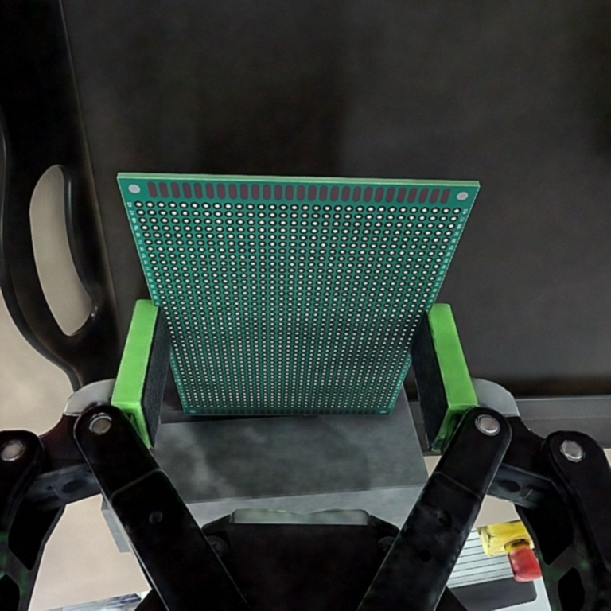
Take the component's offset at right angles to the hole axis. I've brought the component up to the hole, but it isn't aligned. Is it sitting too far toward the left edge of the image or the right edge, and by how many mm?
The right edge, 9 mm

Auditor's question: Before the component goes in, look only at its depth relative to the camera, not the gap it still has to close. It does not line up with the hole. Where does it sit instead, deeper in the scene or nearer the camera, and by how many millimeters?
Nearer the camera, 2 mm

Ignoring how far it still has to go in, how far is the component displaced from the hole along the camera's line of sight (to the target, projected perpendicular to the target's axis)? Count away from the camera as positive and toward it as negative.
-2 mm

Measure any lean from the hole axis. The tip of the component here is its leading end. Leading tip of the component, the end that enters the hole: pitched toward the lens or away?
Away

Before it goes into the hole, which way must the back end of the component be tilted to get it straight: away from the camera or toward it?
The back end must be tilted 10° away from the camera.

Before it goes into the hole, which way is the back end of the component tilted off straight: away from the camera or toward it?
The back end is tilted 10° toward the camera.

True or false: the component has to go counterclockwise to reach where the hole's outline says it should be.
True.
